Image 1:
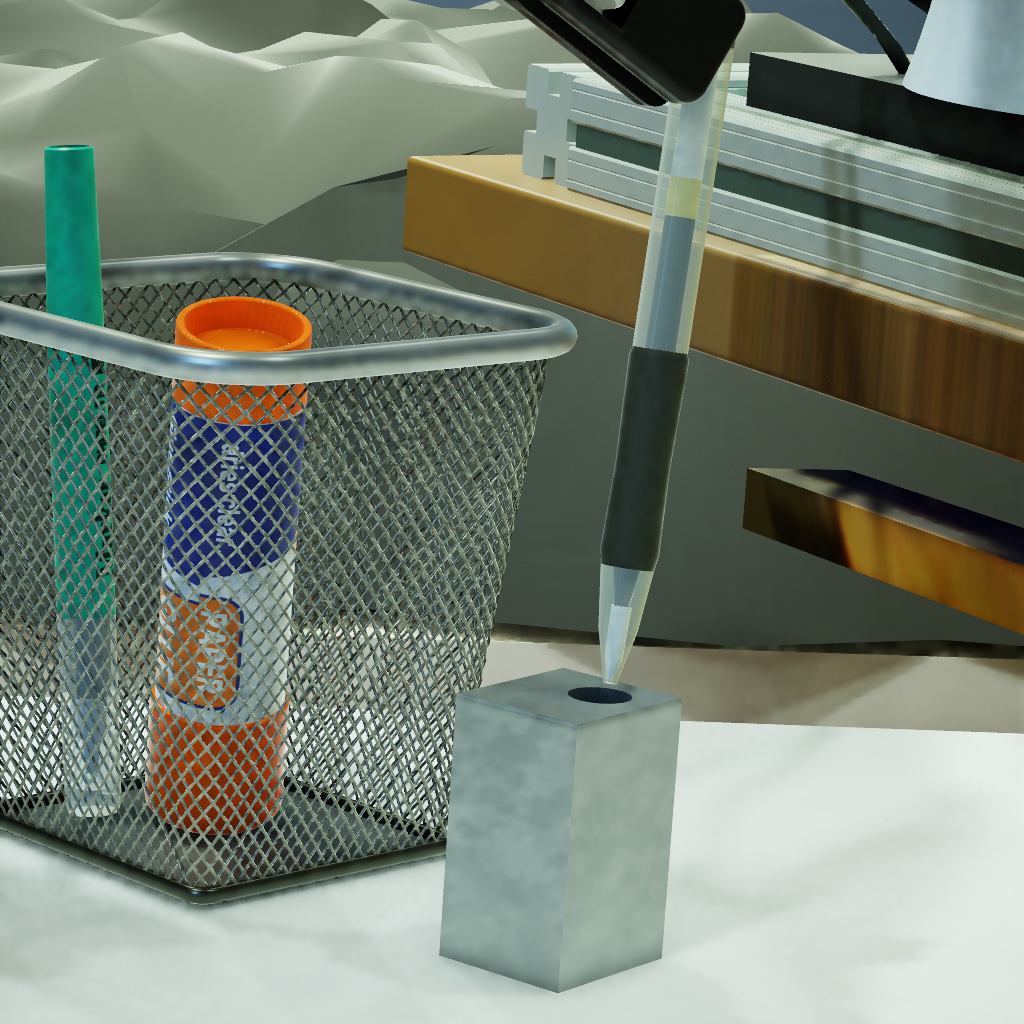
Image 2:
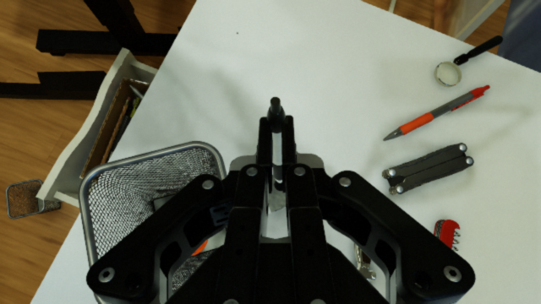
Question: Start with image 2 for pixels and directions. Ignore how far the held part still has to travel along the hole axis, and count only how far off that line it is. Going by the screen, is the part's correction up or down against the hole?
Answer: The correction is down on the screen.
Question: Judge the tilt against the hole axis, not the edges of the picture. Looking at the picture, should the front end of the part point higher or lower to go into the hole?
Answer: higher
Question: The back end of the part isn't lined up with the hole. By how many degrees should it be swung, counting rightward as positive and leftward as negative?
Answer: +6°
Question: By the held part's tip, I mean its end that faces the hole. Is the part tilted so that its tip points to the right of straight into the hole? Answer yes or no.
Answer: yes
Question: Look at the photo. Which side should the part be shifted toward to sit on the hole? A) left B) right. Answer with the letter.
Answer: B
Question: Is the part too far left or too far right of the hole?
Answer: left
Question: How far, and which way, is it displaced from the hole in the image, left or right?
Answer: 0.7 mm left
